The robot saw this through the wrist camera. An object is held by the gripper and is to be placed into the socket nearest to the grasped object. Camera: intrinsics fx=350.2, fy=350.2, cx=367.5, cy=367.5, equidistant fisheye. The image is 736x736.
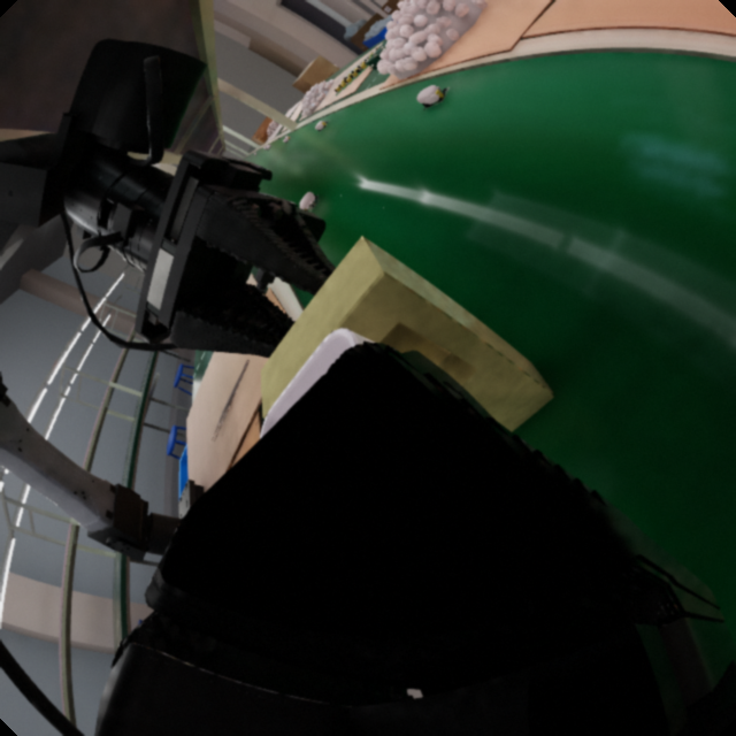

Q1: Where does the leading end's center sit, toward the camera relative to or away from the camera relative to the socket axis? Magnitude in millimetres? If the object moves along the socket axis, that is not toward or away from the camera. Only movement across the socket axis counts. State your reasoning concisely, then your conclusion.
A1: Leading end at (357, 397), socket at (398, 392)
Gap along the axis ≈ 12.7 mm
Pushed straight in, it lands at (348, 368)
Its miss has a component of 39.9 px toward the camera
Scale that way ≈ 1.96 px/mm
Offset = 39.9 / 1.96 = 20.4 mm
=> Toward, 20.4 mm
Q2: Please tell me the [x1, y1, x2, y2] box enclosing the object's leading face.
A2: [263, 325, 444, 445]
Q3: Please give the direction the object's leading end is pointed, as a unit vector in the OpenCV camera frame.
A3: [-0.24, -0.68, 0.69]
